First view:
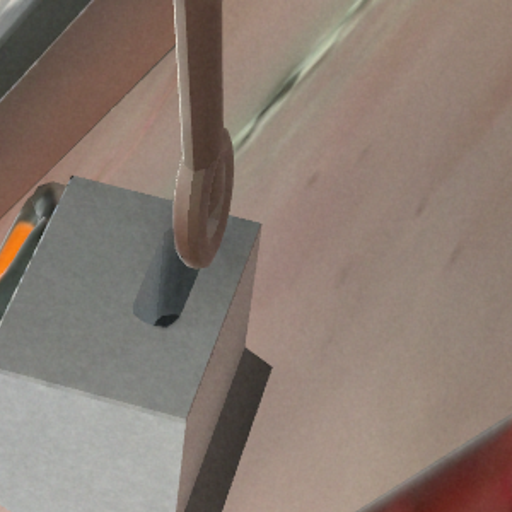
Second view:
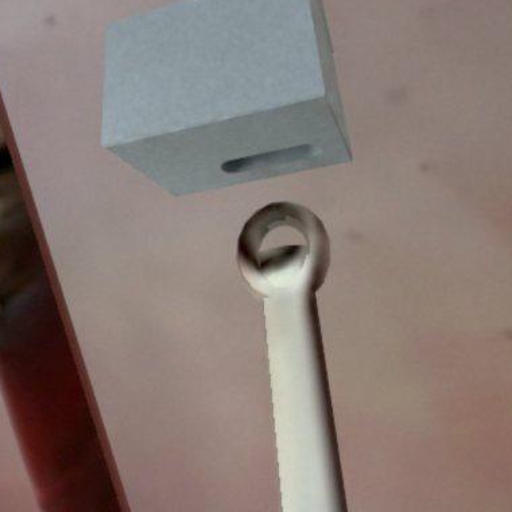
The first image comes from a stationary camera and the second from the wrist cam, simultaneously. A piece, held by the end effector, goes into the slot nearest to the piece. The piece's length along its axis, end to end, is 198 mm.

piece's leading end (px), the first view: (206, 254)
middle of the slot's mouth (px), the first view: (171, 275)
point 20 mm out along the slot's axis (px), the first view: (178, 204)
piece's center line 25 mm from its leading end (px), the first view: (202, 157)
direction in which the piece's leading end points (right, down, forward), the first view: [0.04, 0.72, 0.70]
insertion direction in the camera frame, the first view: [-0.06, 0.67, 0.74]
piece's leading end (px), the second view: (275, 201)
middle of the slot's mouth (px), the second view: (270, 159)
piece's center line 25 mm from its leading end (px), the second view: (285, 288)
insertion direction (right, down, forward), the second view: [-0.09, -0.88, 0.46]
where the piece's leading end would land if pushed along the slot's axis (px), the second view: (271, 169)
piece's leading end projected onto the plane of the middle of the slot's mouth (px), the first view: (202, 289)
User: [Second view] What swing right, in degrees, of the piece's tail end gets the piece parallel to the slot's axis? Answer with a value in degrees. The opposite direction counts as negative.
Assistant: 0
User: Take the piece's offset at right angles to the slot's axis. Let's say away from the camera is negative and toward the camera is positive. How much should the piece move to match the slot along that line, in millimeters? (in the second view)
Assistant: +7 mm
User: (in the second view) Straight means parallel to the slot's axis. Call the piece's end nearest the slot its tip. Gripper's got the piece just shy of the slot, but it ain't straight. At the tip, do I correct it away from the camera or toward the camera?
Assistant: Toward
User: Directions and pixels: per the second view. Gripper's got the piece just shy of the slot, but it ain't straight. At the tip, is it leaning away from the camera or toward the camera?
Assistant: Away
